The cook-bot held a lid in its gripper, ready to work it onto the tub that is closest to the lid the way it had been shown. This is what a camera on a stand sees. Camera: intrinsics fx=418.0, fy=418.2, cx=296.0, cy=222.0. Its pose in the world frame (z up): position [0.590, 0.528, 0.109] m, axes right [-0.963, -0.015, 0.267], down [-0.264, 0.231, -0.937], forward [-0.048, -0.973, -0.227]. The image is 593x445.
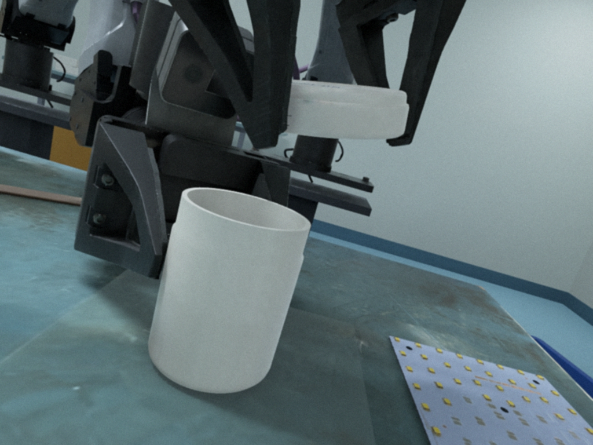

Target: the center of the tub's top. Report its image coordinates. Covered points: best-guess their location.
[248, 207]

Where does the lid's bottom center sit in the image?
[324, 125]

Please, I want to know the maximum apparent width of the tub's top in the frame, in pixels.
132 px

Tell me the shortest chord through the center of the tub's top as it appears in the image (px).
30 px

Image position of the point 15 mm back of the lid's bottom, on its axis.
[328, 86]

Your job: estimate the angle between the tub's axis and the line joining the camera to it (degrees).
77°

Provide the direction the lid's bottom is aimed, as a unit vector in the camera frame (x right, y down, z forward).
[-0.08, 0.93, 0.35]

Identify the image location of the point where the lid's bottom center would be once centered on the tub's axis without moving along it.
[272, 111]

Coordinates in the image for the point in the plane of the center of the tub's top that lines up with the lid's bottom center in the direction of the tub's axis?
[298, 218]

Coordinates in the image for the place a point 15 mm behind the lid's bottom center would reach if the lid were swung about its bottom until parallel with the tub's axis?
[335, 88]

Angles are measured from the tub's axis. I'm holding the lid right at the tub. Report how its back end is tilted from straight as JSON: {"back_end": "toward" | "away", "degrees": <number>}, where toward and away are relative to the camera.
{"back_end": "toward", "degrees": 7}

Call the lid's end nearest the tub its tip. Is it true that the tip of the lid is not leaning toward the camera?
Yes

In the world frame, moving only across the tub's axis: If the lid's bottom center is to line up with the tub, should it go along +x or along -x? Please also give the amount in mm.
+x, 21 mm

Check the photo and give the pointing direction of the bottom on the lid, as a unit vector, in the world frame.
[-0.19, -0.12, -0.97]

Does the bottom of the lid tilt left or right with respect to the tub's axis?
Right

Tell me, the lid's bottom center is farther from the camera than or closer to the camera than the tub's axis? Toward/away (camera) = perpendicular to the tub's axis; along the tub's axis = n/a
Farther

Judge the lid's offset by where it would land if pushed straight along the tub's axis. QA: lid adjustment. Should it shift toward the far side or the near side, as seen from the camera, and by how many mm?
Near side, 5 mm

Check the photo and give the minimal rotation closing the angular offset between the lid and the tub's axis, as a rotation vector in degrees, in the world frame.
[7, -11, 0]

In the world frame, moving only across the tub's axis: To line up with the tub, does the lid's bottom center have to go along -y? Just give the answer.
No
